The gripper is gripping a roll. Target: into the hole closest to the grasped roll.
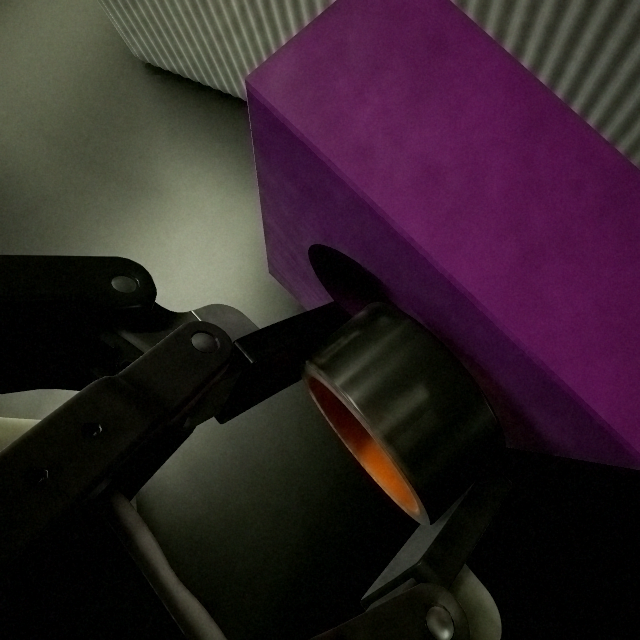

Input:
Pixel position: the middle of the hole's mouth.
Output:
(379, 319)
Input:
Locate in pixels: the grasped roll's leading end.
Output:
(429, 380)
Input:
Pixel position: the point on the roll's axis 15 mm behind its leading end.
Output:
(382, 419)
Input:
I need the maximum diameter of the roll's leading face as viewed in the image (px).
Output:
203 px
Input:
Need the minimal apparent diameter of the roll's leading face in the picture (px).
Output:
63 px
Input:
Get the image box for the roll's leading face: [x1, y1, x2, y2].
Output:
[366, 300, 507, 459]
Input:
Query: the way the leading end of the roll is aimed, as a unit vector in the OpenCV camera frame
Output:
[0.78, -0.58, 0.23]
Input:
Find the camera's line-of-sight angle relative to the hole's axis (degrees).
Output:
76 deg
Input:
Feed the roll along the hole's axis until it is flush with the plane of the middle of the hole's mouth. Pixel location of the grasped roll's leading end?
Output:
(441, 367)
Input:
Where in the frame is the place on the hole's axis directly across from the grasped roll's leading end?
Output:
(368, 331)
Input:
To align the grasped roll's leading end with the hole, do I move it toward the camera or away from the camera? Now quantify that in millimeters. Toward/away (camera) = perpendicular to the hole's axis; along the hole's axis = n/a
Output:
Away, 7.3 mm
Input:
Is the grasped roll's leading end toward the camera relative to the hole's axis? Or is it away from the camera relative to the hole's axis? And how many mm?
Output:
Toward, 7.3 mm
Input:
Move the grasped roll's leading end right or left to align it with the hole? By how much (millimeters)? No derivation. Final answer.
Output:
Left, 19.3 mm
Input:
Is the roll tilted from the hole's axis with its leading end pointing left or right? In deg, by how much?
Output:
Right, 7 deg
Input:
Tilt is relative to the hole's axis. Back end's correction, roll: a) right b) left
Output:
a
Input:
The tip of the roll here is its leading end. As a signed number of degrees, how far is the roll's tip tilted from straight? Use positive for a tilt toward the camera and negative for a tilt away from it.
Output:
-5°
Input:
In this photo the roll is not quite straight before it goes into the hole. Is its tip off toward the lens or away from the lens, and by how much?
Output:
Away from the lens, 5°
